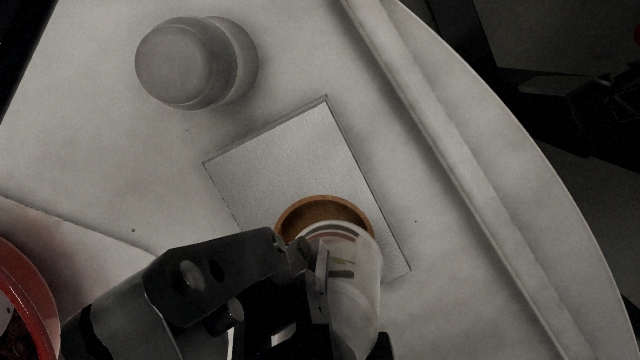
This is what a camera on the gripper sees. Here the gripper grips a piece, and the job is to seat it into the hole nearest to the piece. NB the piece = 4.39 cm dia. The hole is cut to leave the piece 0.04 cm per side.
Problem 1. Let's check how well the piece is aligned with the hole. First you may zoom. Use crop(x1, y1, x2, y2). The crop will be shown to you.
crop(220, 150, 430, 360)
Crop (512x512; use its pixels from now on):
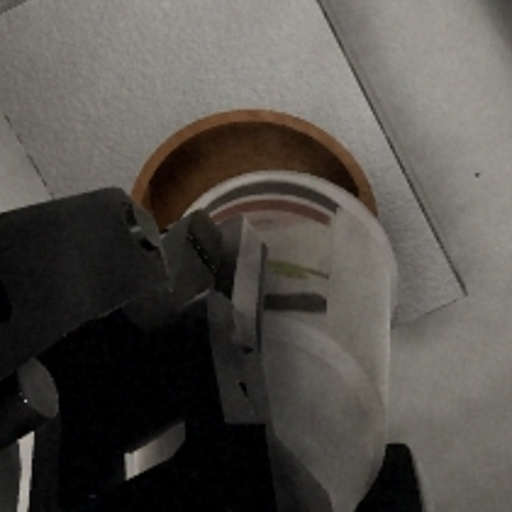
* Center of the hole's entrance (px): [252, 230]
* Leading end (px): [280, 276]
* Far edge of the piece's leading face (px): [278, 378]
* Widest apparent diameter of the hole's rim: 229 px
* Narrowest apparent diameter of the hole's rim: 213 px
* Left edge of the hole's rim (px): [137, 227]
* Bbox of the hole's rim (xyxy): [138, 121, 365, 334]
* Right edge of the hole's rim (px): [366, 233]
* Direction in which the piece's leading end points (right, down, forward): [0.11, -0.29, 0.95]
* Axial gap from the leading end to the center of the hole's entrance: 0.92 cm
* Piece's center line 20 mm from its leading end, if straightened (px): [281, 324]
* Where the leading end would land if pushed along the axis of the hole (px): [280, 256]
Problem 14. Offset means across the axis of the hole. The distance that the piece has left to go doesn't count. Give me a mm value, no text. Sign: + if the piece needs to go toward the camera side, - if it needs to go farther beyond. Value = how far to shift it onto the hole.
5.3
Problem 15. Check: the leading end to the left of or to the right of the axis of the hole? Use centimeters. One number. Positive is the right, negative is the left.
0.58
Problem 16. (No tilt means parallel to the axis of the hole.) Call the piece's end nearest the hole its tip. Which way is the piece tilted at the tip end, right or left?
Right
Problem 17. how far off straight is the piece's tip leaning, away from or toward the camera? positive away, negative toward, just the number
-3°
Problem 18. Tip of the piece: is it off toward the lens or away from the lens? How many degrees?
Toward the lens, 3°
